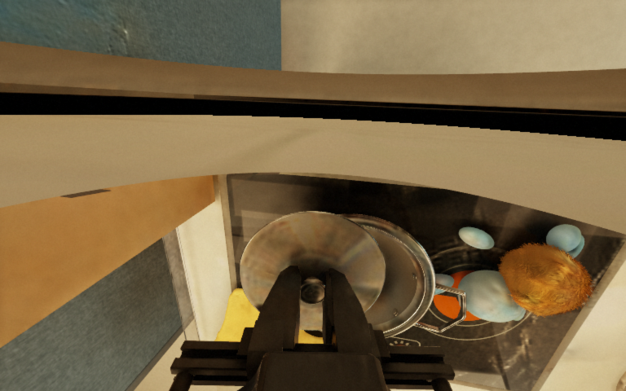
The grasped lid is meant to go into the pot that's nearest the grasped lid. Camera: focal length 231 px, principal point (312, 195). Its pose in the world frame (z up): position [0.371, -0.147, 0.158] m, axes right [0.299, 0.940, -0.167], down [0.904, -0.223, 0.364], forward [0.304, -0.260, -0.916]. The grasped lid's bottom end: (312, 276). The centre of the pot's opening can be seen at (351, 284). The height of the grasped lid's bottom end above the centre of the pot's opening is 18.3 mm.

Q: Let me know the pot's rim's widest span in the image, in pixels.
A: 137 px
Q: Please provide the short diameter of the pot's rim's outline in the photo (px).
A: 106 px
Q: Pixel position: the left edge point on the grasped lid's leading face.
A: (239, 273)
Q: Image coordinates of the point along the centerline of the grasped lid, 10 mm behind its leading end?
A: (312, 289)
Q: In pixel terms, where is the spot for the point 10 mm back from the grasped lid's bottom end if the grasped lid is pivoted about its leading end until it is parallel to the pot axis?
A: (309, 289)
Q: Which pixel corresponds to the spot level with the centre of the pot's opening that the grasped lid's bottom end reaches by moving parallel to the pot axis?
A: (317, 257)
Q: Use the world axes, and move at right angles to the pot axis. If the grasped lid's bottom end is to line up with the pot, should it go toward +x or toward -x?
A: +x
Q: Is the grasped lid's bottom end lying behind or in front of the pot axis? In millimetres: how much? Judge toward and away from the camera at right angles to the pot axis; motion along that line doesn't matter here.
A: in front, 17.6 mm
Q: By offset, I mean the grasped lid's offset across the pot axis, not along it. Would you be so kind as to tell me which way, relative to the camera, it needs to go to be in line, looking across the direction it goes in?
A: Away from the camera
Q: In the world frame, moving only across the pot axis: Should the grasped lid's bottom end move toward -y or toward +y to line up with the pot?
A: +y
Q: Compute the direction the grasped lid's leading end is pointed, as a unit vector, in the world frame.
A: [-0.04, -0.16, -0.99]
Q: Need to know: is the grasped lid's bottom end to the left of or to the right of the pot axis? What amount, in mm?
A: left, 23.9 mm
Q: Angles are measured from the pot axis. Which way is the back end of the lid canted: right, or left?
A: It's canted right.
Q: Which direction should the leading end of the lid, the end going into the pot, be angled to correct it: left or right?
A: right
